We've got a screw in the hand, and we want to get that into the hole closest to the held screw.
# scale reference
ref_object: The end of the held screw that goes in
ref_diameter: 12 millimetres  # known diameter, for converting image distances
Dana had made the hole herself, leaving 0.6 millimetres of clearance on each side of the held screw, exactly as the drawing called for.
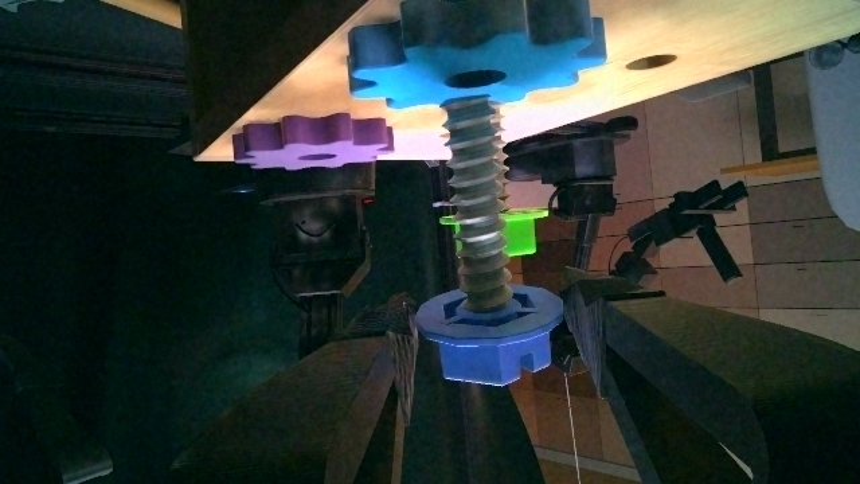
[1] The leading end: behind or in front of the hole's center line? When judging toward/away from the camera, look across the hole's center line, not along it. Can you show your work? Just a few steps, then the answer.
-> Leading end at (464, 96), hole at (474, 80)
Gap along the axis ≈ 3.9 mm
Pushed straight in, it lands at (462, 77)
Its miss has a component of 3.7 px toward the viewer
Scale that way ≈ 1.28 px/mm
Offset = 3.7 / 1.28 = 2.9 mm
Answer: in front
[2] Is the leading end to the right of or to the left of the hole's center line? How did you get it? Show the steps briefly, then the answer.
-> Leading end at (464, 96), hole at (474, 80)
Gap along the axis ≈ 3.9 mm
Pushed straight in, it lands at (462, 77)
Its miss has a component of 12.1 px to the left
Scale that way ≈ 4.79 px/mm
Offset = 12.1 / 4.79 = 2.5 mm
Answer: left
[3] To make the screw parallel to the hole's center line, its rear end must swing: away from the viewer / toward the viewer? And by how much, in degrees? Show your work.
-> If it were straight, the screw would be seen about 76° from end-on
It's seen about 91° from end-on
Its rear end leans 91 - 76 = 15° away from the viewer, so its leading end points toward the viewer
Answer: 15 deg toward
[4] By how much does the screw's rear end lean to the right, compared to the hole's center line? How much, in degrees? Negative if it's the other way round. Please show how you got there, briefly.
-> Leading end at (464, 96)
50 mm back along its center line: (487, 321)
If it were straight, that would be at (487, 336)
The difference has a component of 0.6 px to the right
At about 4.62 px/mm, that's 0.6 / 4.62 = 0.1 mm
Its rear end leans asin(0.1 / 50) = 0° that way
Answer: 0
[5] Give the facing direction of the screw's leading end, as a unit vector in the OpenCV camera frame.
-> [-0.12, -0.96, -0.24]
